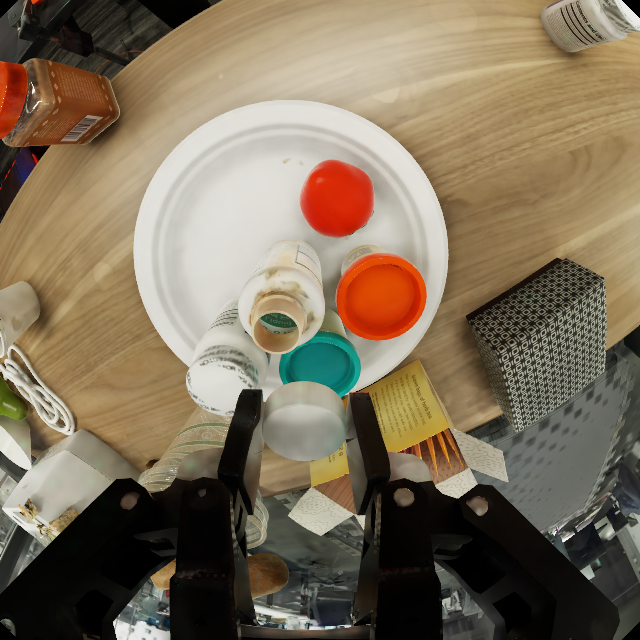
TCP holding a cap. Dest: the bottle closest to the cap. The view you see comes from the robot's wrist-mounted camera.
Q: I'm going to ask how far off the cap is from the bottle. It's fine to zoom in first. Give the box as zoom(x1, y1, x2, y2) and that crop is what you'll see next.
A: zoom(200, 270, 410, 480)
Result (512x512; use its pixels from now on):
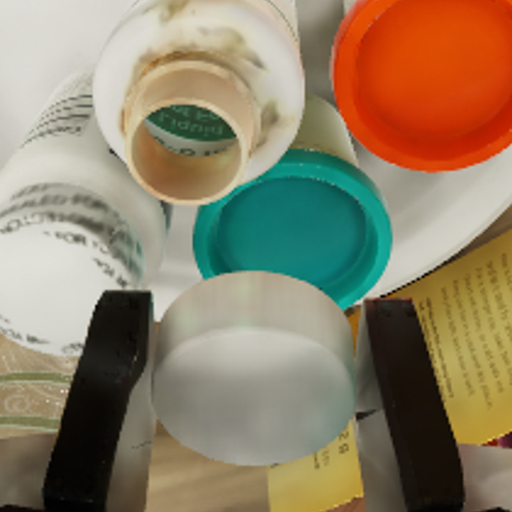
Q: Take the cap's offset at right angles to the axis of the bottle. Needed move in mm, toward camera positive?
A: 8.8 mm
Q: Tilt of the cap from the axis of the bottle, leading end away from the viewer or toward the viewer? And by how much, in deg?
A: away, 1°
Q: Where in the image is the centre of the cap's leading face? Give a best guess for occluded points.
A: (254, 346)
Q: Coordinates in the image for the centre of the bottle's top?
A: (185, 154)
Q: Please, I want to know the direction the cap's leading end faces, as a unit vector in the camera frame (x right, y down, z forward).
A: [-0.02, -0.43, 0.90]
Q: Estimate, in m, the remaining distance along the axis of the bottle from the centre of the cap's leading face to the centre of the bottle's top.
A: 0.0350 m
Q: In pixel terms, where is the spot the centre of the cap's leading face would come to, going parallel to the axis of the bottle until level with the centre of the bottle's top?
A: (260, 207)
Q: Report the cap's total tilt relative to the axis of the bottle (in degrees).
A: 1°
